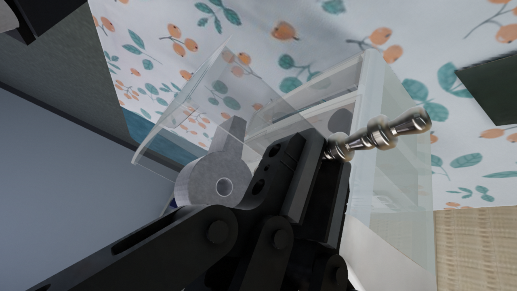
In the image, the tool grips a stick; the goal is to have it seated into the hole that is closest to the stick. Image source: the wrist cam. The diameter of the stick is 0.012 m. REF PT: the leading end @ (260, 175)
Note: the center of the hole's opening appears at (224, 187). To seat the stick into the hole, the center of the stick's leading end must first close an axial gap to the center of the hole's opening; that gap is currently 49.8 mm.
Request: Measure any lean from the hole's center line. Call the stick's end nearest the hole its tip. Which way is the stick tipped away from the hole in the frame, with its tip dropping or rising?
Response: dropping

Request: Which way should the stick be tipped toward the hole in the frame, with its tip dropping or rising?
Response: rising

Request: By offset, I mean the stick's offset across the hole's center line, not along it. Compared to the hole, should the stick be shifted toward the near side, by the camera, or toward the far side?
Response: Toward the far side, 2.3 mm.

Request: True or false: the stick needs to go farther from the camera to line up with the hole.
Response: True

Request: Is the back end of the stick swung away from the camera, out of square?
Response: Yes

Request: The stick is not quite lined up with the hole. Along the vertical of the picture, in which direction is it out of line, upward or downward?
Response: Upward

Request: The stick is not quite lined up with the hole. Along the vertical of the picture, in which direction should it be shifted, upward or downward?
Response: Downward
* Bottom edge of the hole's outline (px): (225, 195)
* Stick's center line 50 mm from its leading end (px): (341, 147)
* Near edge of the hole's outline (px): (216, 188)
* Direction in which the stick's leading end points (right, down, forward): [-0.62, 0.32, 0.72]
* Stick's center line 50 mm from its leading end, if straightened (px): (339, 162)
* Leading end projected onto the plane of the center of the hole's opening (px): (221, 182)
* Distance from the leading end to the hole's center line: 4.3 mm
